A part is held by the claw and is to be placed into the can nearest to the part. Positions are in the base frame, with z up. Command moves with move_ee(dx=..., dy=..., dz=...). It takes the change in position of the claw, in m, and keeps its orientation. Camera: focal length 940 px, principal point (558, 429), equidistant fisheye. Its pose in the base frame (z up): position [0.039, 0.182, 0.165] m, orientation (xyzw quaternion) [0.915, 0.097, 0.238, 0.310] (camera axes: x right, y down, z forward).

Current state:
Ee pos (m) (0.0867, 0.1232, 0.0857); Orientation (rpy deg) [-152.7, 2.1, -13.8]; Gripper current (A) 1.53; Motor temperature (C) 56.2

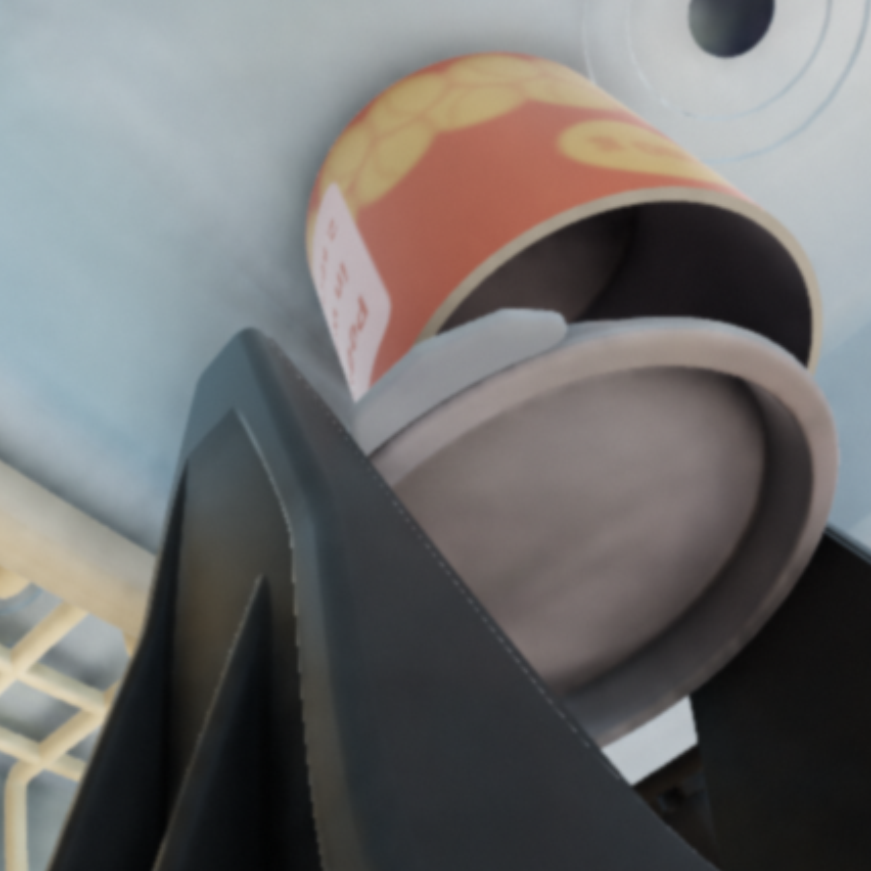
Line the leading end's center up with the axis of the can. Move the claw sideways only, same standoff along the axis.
move_ee(dx=0.0178, dy=0.0051, dz=0.0000)

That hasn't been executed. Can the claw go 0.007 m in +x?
move_ee(dx=0.0070, dy=0.0000, dz=0.0000)
